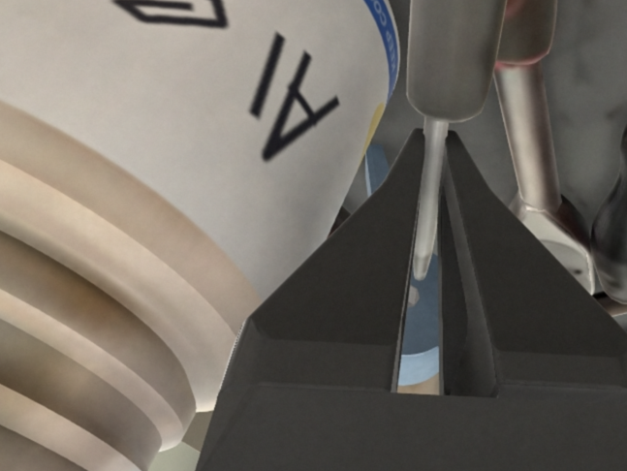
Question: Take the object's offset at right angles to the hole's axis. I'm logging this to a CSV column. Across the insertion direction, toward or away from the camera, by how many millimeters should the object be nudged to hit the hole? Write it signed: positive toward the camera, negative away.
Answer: 2
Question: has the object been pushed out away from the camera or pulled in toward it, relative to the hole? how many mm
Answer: pushed out away from the camera, 2 mm
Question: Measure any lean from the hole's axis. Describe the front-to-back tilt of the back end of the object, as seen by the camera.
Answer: Leaning away from the camera
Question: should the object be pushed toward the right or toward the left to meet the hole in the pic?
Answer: toward the left
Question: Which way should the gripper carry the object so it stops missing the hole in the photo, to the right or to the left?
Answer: It should carry it to the left.
